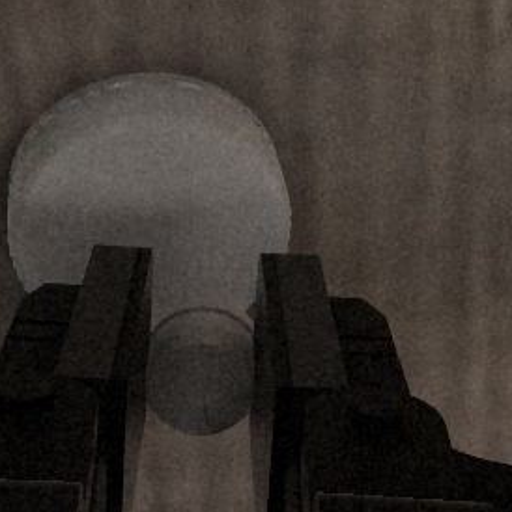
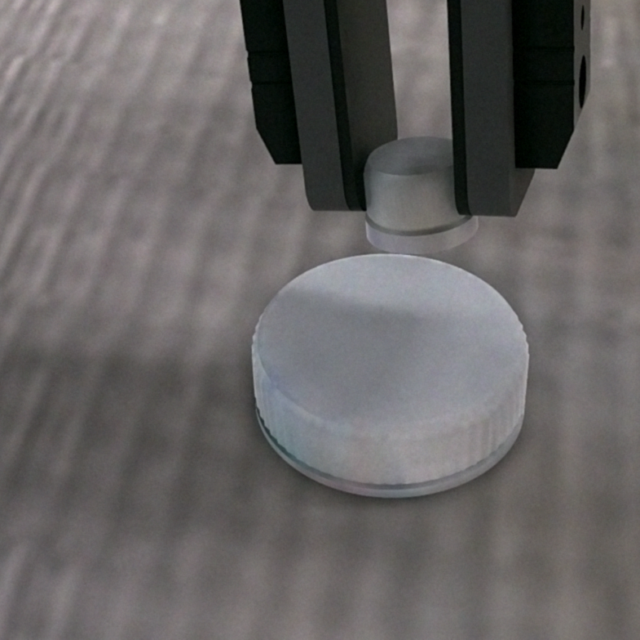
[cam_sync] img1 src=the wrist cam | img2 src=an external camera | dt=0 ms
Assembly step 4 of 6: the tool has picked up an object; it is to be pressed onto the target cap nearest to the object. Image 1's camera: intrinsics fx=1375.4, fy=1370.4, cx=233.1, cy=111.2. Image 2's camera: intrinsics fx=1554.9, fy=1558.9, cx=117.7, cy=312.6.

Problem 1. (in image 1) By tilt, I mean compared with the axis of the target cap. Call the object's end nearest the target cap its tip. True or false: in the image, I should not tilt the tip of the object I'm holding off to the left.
False
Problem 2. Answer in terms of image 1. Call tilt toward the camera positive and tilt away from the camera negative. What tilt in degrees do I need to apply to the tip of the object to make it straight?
+12°
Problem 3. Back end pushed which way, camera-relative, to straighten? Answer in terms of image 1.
Away from the camera.
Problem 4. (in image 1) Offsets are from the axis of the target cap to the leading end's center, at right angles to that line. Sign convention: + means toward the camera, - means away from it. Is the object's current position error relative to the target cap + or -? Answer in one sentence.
The error is -.
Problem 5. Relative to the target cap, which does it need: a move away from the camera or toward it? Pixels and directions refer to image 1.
toward
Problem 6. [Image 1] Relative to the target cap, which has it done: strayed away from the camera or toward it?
away
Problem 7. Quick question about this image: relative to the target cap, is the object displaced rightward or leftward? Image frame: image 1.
It's displaced rightward.
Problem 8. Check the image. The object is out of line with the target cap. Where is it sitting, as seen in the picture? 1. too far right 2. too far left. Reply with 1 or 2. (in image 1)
1
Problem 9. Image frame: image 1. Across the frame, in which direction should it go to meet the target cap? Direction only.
left
